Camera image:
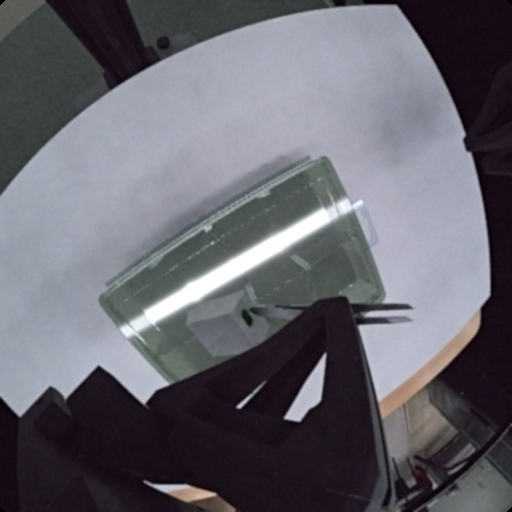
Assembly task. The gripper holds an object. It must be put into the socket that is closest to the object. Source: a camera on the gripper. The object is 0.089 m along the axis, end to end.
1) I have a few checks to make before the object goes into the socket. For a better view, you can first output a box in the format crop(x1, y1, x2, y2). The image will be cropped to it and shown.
crop(210, 250, 310, 350)
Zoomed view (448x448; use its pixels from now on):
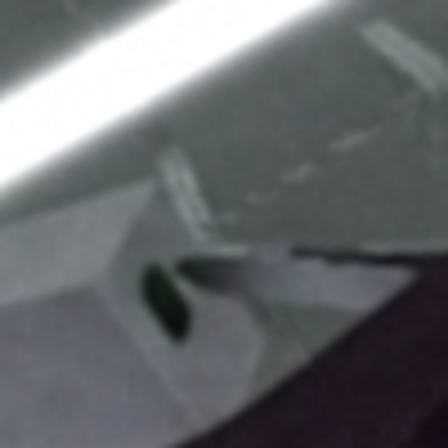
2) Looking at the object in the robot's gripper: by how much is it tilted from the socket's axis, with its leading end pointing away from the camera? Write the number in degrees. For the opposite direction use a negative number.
17
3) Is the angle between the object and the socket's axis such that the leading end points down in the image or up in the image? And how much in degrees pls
up, 12 degrees
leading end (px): [178, 269]
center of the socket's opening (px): [167, 303]
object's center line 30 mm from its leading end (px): [357, 278]
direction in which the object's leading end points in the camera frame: [-0.66, 0.13, 0.74]
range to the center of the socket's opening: 14.4 cm
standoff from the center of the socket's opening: 3.1 mm
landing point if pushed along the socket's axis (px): [158, 274]
